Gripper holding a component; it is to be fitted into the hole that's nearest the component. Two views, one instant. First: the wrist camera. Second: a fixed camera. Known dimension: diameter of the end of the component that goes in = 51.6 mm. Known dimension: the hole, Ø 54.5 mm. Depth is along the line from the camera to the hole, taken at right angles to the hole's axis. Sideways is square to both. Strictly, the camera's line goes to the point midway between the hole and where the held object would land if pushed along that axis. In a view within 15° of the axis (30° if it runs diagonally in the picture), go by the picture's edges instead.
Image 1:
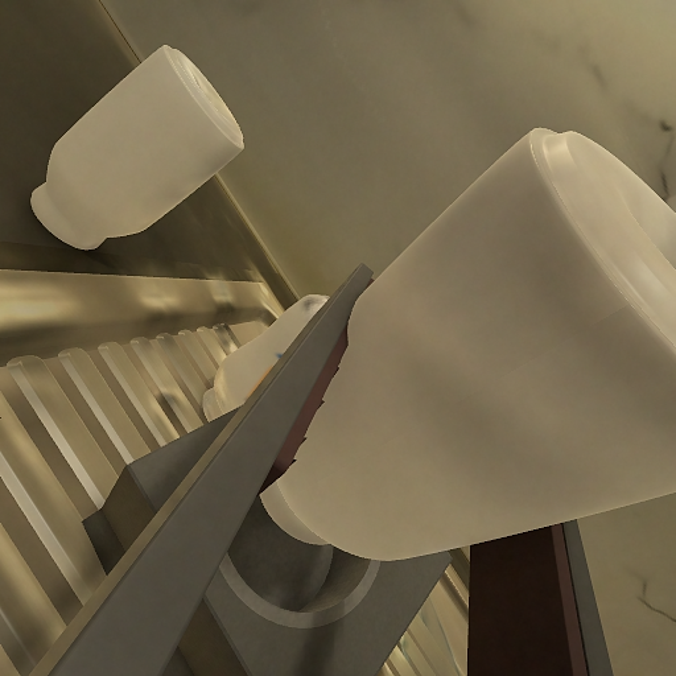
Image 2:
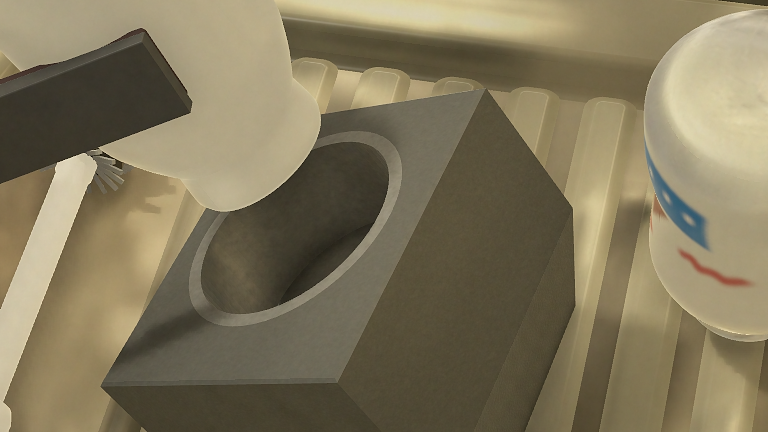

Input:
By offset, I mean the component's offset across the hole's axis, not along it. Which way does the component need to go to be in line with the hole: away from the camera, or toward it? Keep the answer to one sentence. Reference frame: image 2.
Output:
It needs to go toward the camera.
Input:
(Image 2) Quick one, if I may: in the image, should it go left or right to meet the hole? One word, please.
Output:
left
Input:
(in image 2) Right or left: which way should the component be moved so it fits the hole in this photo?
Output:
left
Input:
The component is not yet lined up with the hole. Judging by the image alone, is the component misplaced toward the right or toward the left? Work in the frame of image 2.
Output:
Toward the right
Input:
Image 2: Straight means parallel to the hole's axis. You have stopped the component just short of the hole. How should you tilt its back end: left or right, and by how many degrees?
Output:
Right, 2°
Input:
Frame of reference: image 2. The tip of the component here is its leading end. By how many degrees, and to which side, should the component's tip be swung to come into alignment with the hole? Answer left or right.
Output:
2 degrees, left
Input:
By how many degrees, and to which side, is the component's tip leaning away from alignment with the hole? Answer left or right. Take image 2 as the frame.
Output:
2 degrees, right
